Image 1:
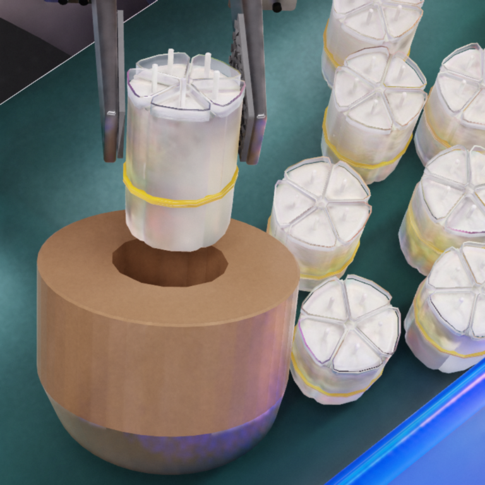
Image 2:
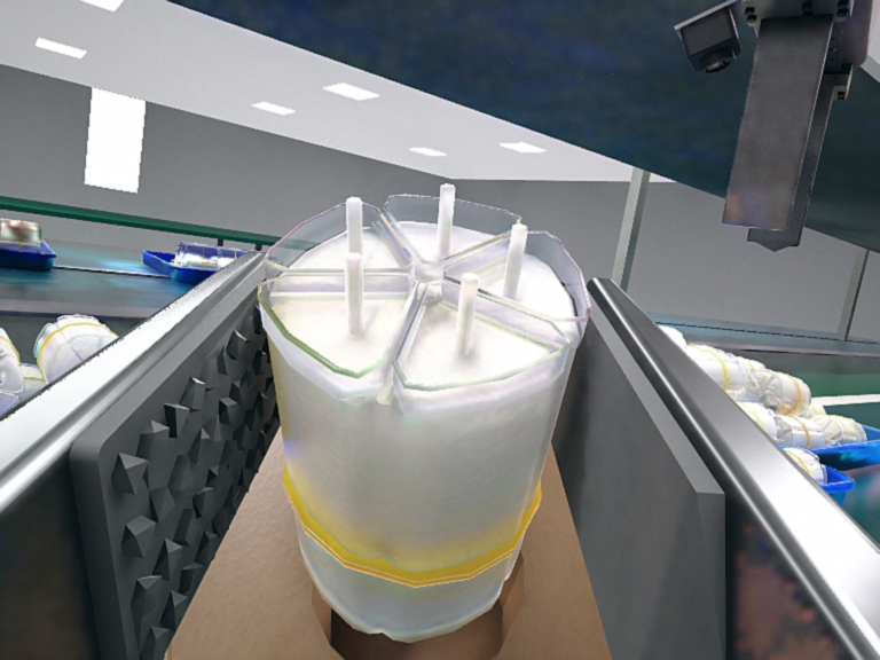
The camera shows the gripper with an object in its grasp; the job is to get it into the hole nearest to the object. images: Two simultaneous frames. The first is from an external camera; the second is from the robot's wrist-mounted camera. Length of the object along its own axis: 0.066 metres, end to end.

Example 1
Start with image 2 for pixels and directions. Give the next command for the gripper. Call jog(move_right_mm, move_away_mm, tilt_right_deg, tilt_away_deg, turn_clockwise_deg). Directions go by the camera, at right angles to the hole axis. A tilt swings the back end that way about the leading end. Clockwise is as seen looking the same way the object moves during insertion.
jog(1.7, -0.3, -2, -11, 0)
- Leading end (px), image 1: (177,222)
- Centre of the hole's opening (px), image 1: (170,260)
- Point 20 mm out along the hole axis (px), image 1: (172,211)
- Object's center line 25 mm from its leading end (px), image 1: (180,165)
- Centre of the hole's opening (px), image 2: (418,568)
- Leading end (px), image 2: (410,538)
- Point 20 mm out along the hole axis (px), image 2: (419,530)
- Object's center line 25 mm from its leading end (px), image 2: (415,450)
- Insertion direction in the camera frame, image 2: [-0.04, 0.63, 0.77]
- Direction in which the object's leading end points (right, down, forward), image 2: [-0.07, 0.77, 0.64]
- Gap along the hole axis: 0.0154 m
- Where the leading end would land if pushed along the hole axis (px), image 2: (410,566)
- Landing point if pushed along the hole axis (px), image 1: (174,260)
